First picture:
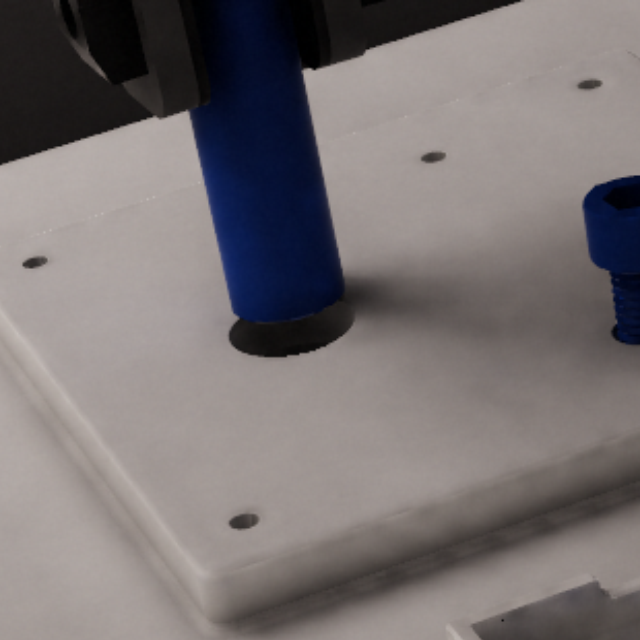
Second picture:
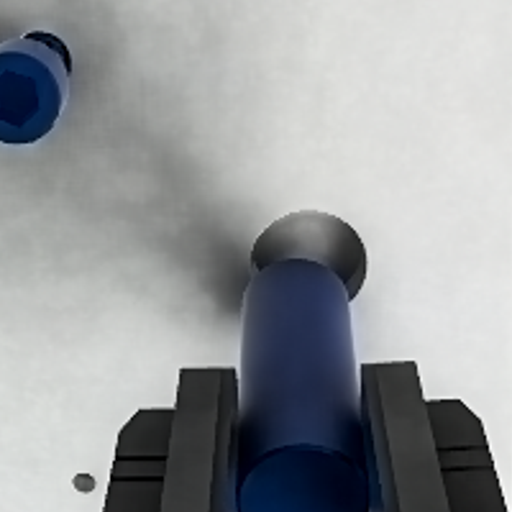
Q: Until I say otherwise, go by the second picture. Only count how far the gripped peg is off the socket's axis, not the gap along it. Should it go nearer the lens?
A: Yes
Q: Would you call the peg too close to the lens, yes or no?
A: No
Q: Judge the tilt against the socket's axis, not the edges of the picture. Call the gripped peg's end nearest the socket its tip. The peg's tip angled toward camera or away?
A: toward
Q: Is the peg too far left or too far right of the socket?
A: left
